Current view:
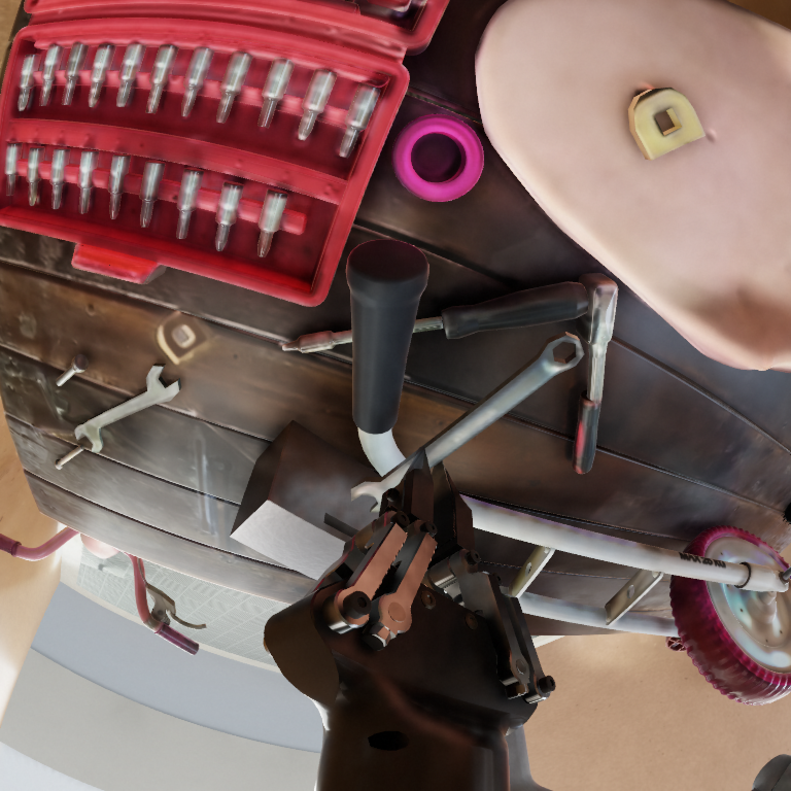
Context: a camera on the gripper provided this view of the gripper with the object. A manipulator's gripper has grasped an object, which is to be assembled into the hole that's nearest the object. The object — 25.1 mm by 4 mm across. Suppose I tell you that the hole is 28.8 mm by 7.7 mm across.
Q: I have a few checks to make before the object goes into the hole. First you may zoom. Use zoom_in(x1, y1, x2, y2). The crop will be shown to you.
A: zoom_in(260, 340, 470, 550)
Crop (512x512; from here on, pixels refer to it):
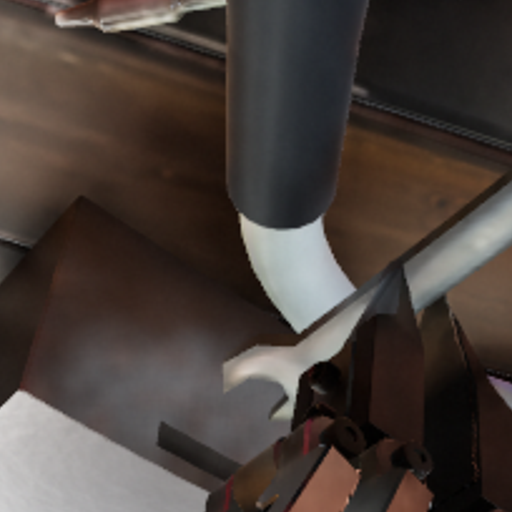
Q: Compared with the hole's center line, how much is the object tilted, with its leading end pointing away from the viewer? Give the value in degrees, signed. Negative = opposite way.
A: 6
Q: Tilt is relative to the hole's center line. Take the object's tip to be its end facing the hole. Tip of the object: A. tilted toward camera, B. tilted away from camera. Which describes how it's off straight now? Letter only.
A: B
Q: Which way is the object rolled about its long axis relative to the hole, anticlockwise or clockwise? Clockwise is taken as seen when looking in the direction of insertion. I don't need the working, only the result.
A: Clockwise
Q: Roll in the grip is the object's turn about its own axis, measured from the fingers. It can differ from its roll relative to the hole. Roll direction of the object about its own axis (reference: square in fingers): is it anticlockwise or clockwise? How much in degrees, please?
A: 0°
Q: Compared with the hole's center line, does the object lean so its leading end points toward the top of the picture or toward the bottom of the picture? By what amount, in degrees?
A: Up, 2°
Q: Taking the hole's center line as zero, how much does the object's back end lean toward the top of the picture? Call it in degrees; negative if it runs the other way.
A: -2
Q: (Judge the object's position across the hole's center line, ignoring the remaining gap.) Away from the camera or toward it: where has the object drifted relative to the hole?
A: Away from it
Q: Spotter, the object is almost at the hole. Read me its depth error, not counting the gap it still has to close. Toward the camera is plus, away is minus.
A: -7.8 mm
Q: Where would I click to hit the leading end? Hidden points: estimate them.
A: (246, 401)
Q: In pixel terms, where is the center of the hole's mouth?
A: (206, 459)
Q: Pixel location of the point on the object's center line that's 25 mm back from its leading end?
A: (313, 355)
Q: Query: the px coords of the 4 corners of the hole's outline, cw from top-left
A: (160, 420), (253, 471), (252, 496), (156, 445)
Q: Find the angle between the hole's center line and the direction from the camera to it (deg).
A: 49°
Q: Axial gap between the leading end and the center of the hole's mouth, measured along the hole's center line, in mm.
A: 14.5 mm
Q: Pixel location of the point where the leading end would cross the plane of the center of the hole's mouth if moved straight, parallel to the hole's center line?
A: (209, 429)
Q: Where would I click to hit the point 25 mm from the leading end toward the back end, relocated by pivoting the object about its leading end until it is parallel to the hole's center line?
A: (316, 347)
